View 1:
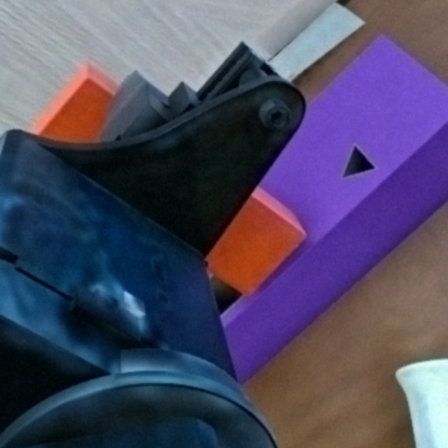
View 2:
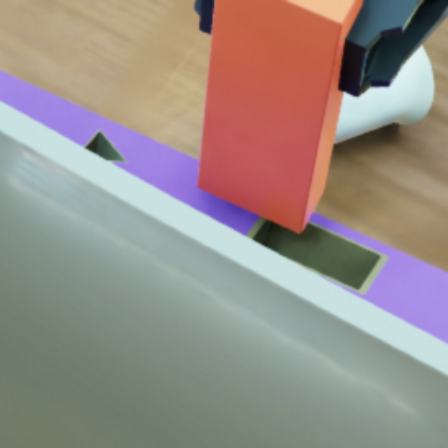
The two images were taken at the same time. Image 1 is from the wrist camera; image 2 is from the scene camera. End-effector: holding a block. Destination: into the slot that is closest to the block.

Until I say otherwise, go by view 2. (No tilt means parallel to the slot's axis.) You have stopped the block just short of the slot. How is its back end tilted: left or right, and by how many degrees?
Left, 2.0°
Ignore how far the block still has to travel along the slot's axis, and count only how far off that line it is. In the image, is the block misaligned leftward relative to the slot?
Yes
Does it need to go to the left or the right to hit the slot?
right
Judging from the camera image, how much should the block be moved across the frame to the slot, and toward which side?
17 mm toward the right
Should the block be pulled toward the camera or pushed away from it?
pulled
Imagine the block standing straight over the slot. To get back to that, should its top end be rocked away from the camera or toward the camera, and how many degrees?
Away from the camera, 17.7 degrees.
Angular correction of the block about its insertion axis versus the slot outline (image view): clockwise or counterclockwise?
clockwise
